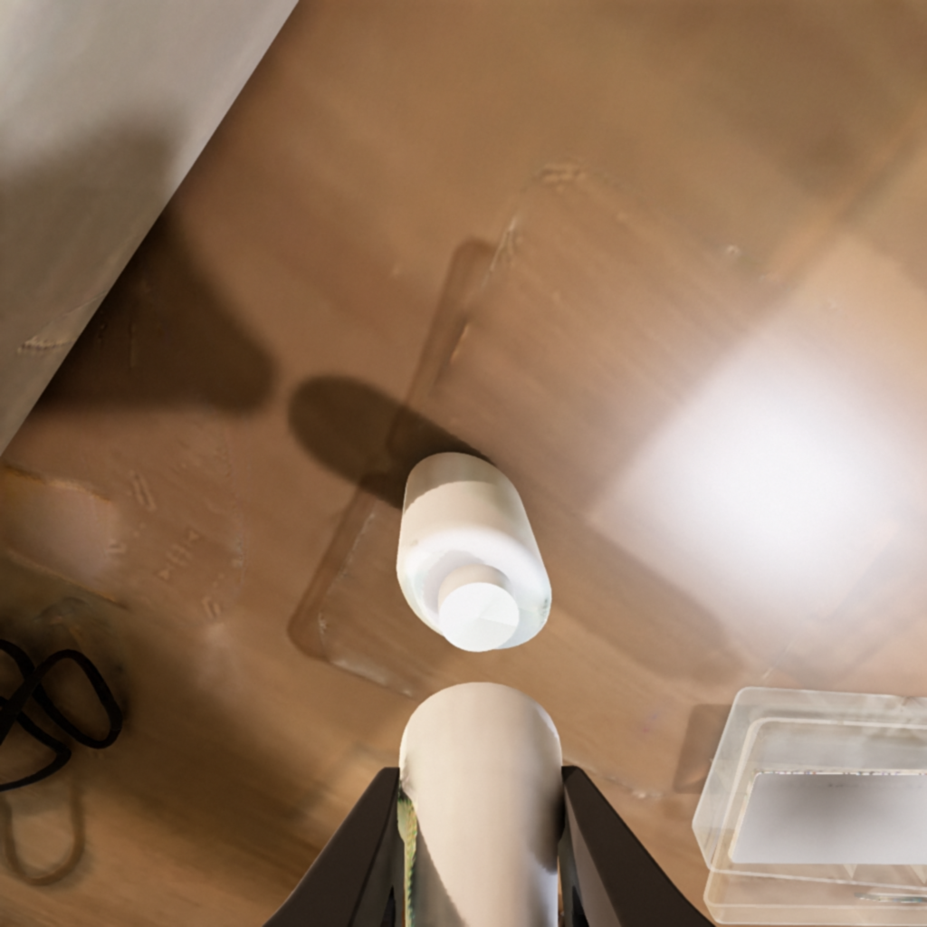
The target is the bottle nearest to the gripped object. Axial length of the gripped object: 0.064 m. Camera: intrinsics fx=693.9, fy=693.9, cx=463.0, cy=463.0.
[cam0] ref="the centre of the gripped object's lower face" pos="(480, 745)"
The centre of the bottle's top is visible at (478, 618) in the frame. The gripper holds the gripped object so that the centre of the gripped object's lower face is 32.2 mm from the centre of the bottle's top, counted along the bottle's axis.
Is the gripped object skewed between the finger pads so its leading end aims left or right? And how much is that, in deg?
Right, 1°

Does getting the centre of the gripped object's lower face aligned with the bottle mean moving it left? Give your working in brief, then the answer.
Leading end at (480, 745), bottle at (478, 618)
Gap along the axis ≈ 32.2 mm
Pushed straight on, it lands at (470, 630)
Its miss has a component of 9.4 px left
Scale that way ≈ 5.06 px/mm
Offset = 9.4 / 5.06 = 1.9 mm
=> No

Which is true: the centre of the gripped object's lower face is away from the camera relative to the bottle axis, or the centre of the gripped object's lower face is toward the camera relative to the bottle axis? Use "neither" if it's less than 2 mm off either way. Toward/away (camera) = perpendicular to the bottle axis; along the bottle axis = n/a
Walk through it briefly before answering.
Leading end at (480, 745), bottle at (478, 618)
Gap along the axis ≈ 32.2 mm
Pushed straight on, it lands at (470, 630)
Its miss has a component of 11.6 px away from the camera
Scale that way ≈ 4.4 px/mm
Offset = 11.6 / 4.4 = 2.6 mm
=> Away
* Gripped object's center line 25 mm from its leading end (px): (479, 893)
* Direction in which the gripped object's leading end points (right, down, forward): [0.03, -0.33, 0.94]
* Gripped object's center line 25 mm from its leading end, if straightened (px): (493, 891)
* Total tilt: 4°
